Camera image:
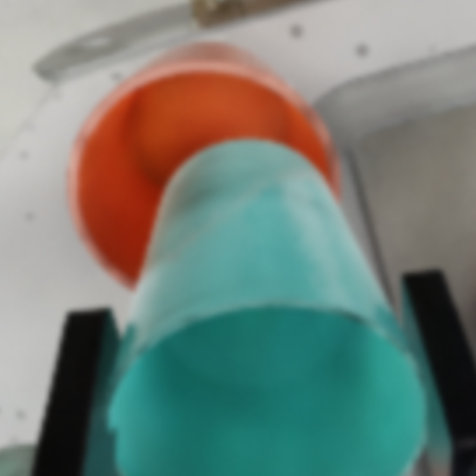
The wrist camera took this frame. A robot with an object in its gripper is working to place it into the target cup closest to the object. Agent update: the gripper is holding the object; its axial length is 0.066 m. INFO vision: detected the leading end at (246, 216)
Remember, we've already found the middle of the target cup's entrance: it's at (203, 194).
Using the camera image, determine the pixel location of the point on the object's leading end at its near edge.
(246, 136)
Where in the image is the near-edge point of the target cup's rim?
(201, 71)
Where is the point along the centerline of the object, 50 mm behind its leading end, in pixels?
(260, 367)
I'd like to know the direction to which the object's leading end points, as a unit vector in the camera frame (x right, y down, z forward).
[-0.06, -0.45, 0.89]
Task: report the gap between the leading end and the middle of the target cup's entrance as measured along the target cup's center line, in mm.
1.1 mm
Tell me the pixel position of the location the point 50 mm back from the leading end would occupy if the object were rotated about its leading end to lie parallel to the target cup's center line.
(255, 357)
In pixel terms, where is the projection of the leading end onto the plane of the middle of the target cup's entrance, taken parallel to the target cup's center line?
(246, 214)
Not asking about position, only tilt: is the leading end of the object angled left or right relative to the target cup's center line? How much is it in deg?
left, 1 degree
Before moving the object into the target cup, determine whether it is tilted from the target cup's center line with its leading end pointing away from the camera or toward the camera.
toward
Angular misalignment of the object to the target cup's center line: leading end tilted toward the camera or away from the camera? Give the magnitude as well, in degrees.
toward, 2 degrees
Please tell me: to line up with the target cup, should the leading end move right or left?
left
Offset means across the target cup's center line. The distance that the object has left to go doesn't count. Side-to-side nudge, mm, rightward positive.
-9.0 mm
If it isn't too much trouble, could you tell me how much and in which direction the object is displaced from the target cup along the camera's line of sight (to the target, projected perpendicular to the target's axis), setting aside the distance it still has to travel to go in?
4.7 mm away from the camera
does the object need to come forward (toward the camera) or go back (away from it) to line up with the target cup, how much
forward, 4.7 mm
